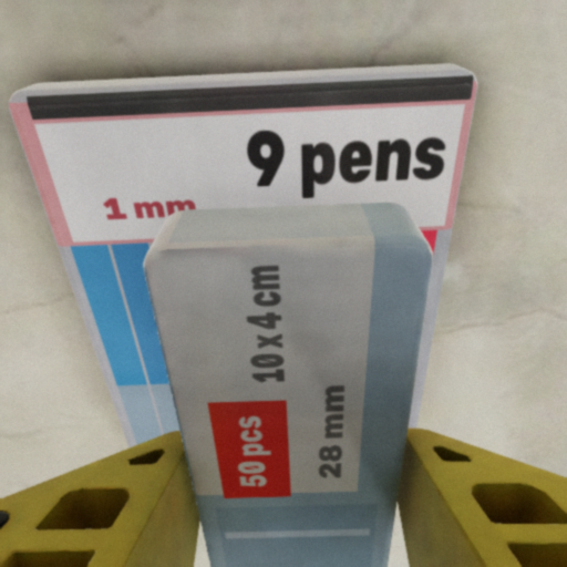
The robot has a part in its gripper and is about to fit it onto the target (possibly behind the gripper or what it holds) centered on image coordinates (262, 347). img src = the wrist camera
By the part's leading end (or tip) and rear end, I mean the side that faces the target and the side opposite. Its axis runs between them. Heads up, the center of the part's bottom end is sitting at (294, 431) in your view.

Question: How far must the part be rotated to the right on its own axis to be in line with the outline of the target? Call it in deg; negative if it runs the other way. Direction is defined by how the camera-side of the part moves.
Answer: 0

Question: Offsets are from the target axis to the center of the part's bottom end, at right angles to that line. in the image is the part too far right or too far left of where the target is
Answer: too far right

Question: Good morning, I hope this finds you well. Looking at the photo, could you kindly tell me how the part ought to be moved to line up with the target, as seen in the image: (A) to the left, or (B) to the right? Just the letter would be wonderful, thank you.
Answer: A

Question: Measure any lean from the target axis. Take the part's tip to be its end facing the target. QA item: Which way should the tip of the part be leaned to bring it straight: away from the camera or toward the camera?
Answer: The tip should be leaned 2° toward the camera.

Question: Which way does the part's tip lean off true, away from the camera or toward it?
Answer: Away

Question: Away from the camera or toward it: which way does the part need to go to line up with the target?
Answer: away

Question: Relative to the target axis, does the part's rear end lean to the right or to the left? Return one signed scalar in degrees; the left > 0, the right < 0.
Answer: 1

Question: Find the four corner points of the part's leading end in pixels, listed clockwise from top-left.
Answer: (160, 207), (412, 197), (371, 559), (227, 563)

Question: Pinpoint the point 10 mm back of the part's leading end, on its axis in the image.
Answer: (295, 473)

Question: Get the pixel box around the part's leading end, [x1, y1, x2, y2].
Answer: [160, 197, 412, 563]

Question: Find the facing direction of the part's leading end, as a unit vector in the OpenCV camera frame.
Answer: [0.00, -0.52, 0.86]

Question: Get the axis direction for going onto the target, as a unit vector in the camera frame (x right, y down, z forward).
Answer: [-0.01, -0.54, 0.84]

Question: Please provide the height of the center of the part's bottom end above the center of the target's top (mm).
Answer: 36.1

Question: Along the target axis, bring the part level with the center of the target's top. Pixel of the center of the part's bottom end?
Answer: (290, 323)

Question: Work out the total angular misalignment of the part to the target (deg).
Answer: 2
